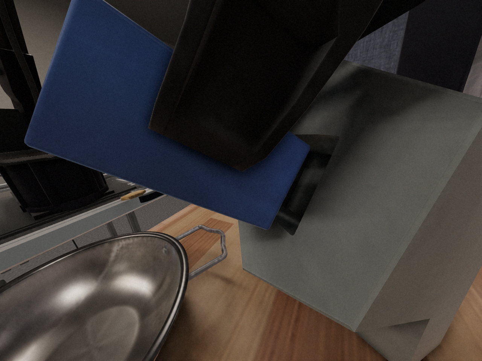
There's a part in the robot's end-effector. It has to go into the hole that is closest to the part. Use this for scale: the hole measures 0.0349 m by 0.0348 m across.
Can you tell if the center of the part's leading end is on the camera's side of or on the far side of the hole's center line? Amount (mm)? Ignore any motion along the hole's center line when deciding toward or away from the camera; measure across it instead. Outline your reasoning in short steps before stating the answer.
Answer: Leading end at (269,179), hole at (284,174)
Gap along the axis ≈ 5.4 mm
Pushed straight in, it lands at (279,183)
Its miss has a component of 0.6 px away from the camera
Scale that way ≈ 1.52 px/mm
Offset = 0.6 / 1.52 = 0.4 mm
Final answer: 0.4 mm to the far side

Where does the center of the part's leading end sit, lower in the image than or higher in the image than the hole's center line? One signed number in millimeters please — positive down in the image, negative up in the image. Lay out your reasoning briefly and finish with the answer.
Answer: Leading end at (269,179), hole at (284,174)
Gap along the axis ≈ 5.4 mm
Pushed straight in, it lands at (279,183)
Its miss has a component of 9.5 px down in the image
Scale that way ≈ 2.44 px/mm
Offset = 9.5 / 2.44 = 3.9 mm
Final answer: 3.9

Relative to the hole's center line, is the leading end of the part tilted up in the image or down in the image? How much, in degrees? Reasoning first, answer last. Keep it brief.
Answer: Leading end at (269,179)
50 mm back along its center line: (132,110)
If it were straight, that would be at (123,126)
The difference has a component of 19.2 px up in the image
At about 3.63 px/mm, that's 19.2 / 3.63 = 5.3 mm
Its tail end leans asin(5.3 / 50) = 6° that way, so its leading end points down in the image
Final answer: 6° down

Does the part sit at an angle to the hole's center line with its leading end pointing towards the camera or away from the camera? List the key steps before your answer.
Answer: If it were straight, the part would be seen about 57° from end-on
It's seen about 59° from end-on
Its tail end leans 59 - 57 = 2° away from the camera, so its leading end points towards the camera
Final answer: Towards

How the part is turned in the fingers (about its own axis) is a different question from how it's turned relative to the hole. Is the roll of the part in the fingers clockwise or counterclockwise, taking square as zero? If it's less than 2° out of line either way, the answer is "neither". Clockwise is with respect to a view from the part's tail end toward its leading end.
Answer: neither

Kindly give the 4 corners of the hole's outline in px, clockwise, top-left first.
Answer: (278,133), (342,134), (292,237), (251,197)

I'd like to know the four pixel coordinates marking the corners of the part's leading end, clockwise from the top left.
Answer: (269,144), (315,147), (269,232), (241,199)

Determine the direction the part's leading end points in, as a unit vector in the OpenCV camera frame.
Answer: [0.84, 0.39, 0.37]

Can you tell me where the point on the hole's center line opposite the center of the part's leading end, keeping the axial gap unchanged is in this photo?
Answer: (273,170)
